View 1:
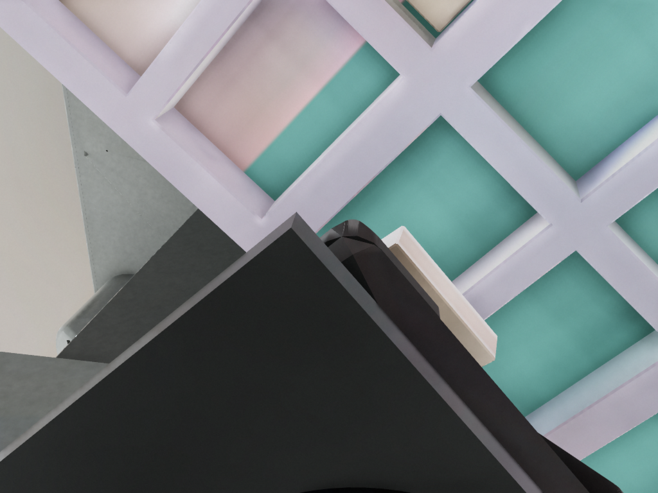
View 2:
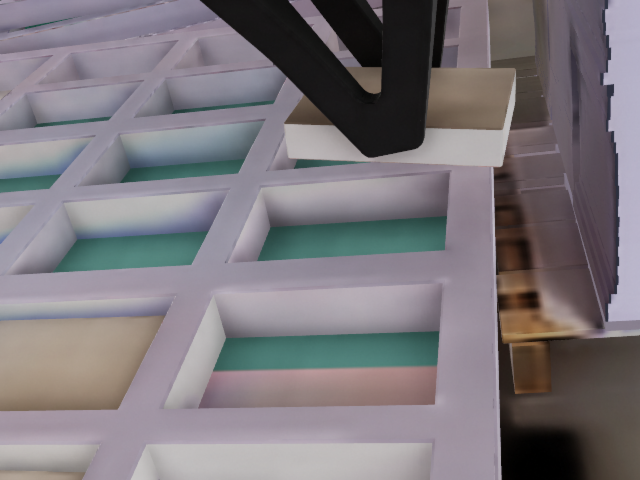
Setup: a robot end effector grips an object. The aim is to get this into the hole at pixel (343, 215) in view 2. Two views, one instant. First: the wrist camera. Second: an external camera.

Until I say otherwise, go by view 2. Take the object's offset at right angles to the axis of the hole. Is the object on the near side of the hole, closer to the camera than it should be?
No
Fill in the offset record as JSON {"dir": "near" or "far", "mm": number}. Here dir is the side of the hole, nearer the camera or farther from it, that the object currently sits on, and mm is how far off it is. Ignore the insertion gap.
{"dir": "far", "mm": 1.5}
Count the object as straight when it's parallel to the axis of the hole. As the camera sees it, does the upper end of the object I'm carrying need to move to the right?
No
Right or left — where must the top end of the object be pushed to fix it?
It must be pushed to the left.
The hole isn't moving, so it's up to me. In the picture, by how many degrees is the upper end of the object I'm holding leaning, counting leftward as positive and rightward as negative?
-4°
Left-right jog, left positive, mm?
19.5 mm
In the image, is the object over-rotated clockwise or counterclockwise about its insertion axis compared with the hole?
clockwise
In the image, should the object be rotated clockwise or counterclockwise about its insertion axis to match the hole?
counterclockwise
